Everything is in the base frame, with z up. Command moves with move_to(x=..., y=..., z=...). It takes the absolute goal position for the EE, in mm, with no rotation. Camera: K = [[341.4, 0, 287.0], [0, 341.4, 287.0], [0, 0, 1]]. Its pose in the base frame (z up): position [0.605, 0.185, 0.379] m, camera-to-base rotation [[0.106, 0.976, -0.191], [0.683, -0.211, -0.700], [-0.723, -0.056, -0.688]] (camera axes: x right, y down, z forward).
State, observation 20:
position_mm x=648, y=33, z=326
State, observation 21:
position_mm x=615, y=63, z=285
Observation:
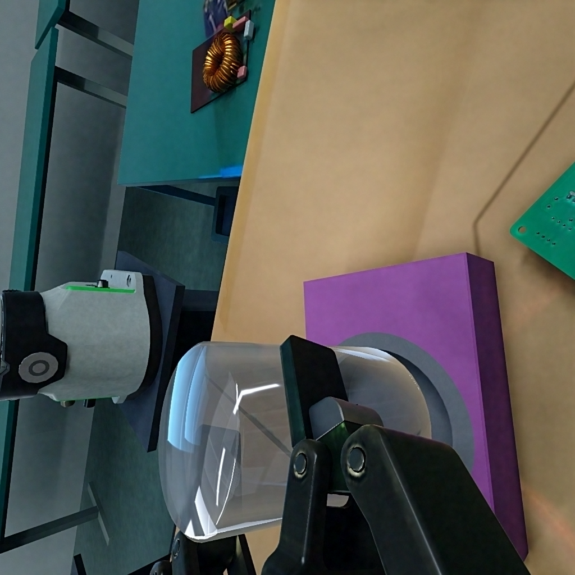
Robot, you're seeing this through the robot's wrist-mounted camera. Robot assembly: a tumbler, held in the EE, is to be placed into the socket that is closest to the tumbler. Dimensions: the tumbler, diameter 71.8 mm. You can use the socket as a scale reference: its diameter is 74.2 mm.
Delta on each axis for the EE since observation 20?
x=-33, y=30, z=-41

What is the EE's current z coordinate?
285 mm

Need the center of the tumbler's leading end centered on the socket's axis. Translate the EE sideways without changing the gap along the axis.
move_to(x=618, y=64, z=285)
